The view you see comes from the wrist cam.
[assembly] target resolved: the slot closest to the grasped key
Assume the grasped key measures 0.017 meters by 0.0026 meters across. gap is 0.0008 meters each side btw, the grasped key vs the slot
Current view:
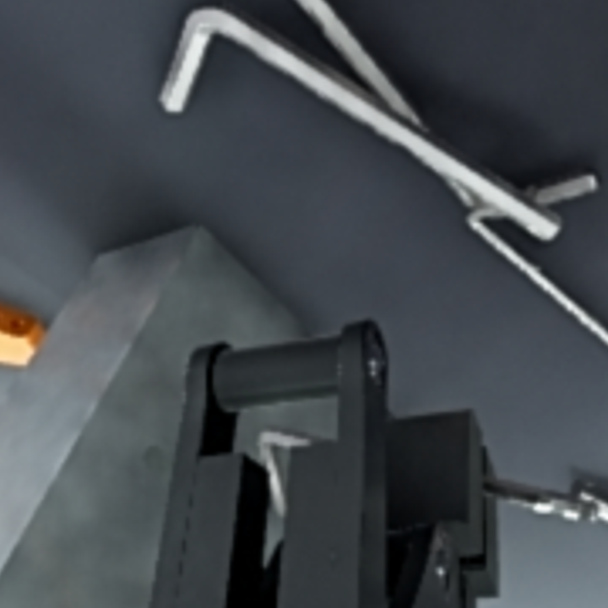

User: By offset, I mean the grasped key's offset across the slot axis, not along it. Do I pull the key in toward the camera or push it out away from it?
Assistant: Push it out away from the camera, 3.0 mm.
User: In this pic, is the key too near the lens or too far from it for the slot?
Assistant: Too near
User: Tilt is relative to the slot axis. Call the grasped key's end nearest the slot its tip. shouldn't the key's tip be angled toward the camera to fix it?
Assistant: no
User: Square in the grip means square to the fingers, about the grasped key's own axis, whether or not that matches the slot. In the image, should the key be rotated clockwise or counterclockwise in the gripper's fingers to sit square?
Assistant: counterclockwise
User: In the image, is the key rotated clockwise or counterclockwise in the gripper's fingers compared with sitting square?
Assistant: clockwise
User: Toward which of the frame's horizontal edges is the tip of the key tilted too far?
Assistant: Toward the top edge
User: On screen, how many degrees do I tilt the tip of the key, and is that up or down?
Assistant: 14°, down
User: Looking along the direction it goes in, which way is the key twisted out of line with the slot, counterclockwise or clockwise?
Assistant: It's twisted 23° clockwise out of line.
